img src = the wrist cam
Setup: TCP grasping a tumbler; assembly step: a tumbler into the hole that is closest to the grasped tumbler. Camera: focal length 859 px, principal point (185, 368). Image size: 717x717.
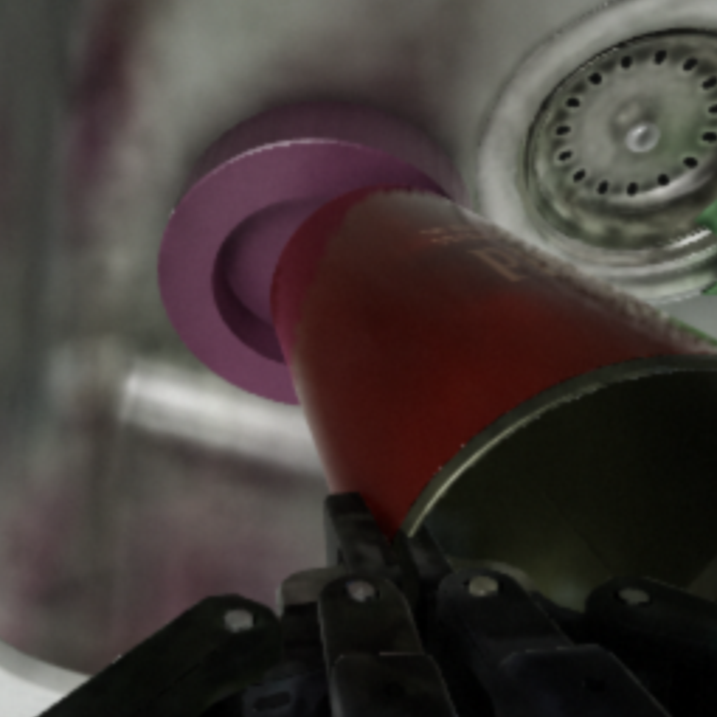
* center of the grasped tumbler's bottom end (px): (374, 287)
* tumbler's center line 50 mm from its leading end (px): (432, 355)
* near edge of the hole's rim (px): (319, 197)
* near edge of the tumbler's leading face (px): (377, 182)
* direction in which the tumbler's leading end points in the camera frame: [-0.12, -0.45, 0.88]
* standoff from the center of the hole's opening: 21.0 mm
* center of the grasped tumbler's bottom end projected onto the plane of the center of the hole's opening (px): (375, 252)
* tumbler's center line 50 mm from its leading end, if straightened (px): (370, 388)
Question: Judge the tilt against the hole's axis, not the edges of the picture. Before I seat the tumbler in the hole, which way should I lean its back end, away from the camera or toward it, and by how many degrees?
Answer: Away from the camera, by 13 degrees.
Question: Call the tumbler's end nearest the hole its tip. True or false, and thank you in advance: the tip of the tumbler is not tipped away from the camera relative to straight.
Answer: False
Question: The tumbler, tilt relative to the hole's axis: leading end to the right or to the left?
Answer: left
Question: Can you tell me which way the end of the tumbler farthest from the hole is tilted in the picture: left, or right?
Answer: Right
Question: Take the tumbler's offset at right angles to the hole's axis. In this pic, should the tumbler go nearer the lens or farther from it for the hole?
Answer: Farther
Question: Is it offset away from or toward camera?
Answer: Toward
